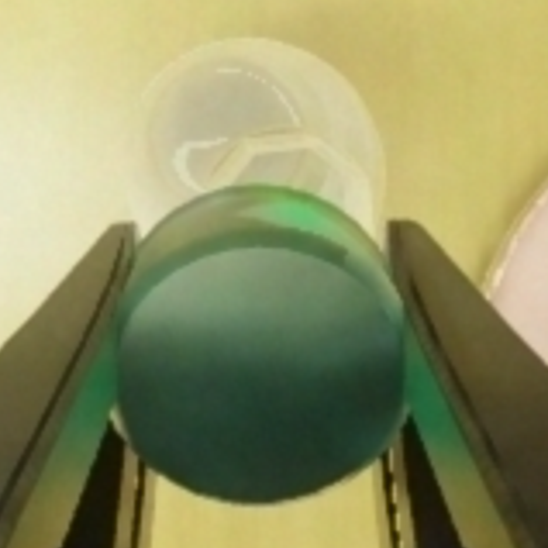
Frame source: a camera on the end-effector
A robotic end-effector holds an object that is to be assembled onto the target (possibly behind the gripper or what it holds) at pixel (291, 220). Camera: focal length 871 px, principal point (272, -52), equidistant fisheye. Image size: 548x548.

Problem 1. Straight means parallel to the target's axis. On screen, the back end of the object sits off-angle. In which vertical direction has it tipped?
Down

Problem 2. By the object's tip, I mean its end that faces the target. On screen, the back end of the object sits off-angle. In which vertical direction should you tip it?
Up

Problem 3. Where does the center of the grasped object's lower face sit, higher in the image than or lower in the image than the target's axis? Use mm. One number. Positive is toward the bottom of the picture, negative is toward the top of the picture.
+7.3

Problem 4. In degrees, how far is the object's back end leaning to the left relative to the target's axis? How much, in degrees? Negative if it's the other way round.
+3.6

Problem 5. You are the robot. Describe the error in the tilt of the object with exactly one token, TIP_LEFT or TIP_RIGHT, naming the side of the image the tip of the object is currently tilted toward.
TIP_RIGHT

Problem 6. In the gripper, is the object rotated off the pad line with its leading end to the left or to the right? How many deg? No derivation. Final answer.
left, 0.9°
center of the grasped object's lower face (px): (257, 319)
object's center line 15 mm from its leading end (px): (260, 369)
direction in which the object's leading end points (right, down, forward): [-0.03, 0.08, 1.00]
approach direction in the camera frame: [-0.09, 0.16, 0.98]

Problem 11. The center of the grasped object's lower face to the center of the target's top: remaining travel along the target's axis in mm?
Can't tell exactly from nearly end-on: about 18 to 31 mm. A side view would settle it.
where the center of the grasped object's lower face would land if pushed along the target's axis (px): (243, 270)
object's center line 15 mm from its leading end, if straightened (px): (269, 358)
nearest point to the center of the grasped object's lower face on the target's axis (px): (319, 256)
